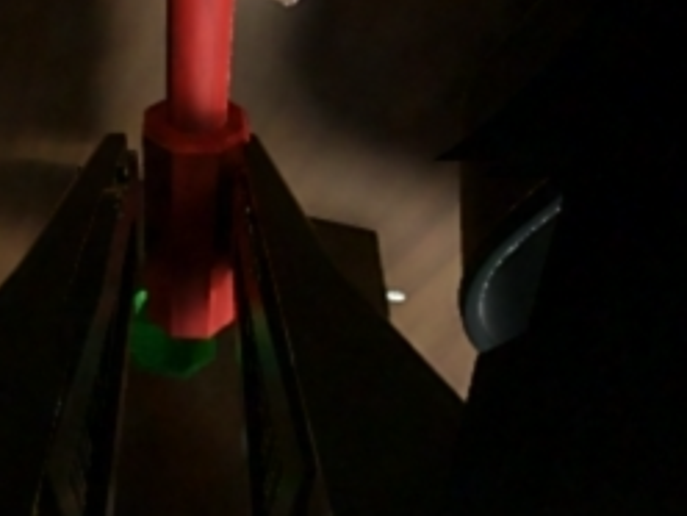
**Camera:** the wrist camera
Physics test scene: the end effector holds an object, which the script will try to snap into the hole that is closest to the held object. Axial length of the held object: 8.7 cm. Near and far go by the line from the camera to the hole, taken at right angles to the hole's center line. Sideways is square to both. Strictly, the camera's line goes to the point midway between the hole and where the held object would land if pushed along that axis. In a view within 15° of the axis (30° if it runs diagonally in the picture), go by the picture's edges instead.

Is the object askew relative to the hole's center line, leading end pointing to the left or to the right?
right

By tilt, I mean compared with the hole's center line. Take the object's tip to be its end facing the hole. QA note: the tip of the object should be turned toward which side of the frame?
Left

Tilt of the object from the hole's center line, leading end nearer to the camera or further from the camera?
nearer

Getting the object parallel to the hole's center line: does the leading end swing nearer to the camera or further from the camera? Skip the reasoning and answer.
further

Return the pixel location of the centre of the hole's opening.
(164, 329)

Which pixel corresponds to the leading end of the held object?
(189, 308)

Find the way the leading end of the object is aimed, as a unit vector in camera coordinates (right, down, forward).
[0.00, 0.71, 0.71]

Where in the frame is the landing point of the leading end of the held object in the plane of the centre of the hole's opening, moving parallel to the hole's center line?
(177, 332)

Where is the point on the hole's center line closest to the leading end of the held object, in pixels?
(175, 304)
